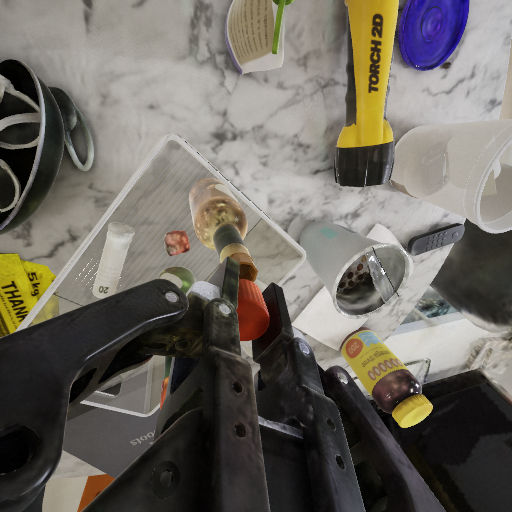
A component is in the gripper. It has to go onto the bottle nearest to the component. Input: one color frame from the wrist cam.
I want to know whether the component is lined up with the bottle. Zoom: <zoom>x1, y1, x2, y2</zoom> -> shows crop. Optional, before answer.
<zoom>190, 240, 310, 360</zoom>
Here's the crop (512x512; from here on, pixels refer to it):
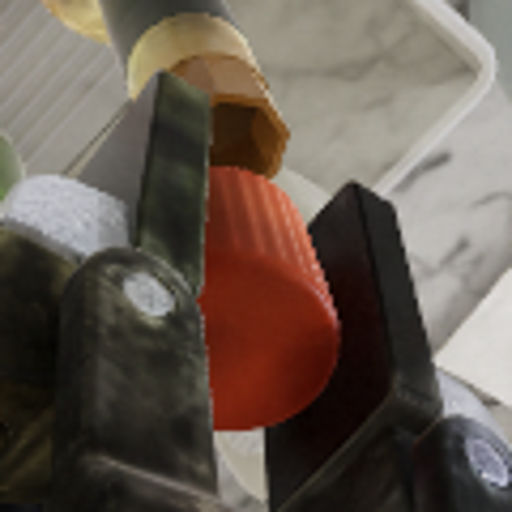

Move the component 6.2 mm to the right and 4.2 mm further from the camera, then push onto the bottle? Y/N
No. Tilt the component's back end 7° to the right and 6° further from the camera, pivoting on its leading end. Then make that move, and slide it straight on.

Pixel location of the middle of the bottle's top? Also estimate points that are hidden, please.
(226, 148)

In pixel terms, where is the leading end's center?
(215, 247)

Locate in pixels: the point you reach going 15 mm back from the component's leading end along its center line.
(224, 326)

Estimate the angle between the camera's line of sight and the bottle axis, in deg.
35

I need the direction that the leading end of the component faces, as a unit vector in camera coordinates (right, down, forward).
[-0.12, -0.42, 0.90]

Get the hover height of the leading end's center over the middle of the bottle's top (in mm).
24.9

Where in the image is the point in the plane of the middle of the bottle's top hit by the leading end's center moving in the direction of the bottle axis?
(177, 141)

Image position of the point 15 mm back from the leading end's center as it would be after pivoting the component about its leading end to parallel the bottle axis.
(245, 330)
